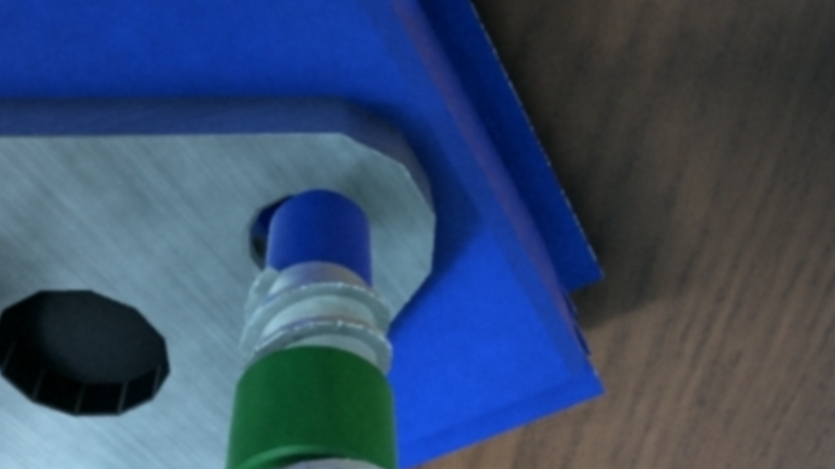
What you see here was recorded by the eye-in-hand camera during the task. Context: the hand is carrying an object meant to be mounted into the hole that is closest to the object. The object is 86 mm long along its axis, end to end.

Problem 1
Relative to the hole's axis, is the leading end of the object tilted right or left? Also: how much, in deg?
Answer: 1° right

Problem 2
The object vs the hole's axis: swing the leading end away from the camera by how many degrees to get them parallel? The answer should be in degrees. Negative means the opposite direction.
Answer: 1

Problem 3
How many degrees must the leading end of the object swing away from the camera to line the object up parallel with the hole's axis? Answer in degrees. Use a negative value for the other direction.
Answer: 1

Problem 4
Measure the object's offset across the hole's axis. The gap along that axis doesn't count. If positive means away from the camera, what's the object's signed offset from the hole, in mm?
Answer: -14.3 mm

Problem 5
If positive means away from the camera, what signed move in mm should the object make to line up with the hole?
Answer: +14.3 mm

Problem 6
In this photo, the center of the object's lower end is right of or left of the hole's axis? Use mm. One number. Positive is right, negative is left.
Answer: 2.4

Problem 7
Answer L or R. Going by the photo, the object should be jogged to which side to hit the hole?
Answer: L
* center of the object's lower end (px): (320, 222)
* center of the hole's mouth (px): (306, 247)
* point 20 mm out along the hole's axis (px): (305, 319)
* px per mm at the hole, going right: 5.5
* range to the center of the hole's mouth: 15.9 cm

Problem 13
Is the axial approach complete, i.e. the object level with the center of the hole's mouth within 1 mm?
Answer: no
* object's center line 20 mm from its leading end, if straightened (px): (321, 302)
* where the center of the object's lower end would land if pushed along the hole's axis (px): (320, 179)
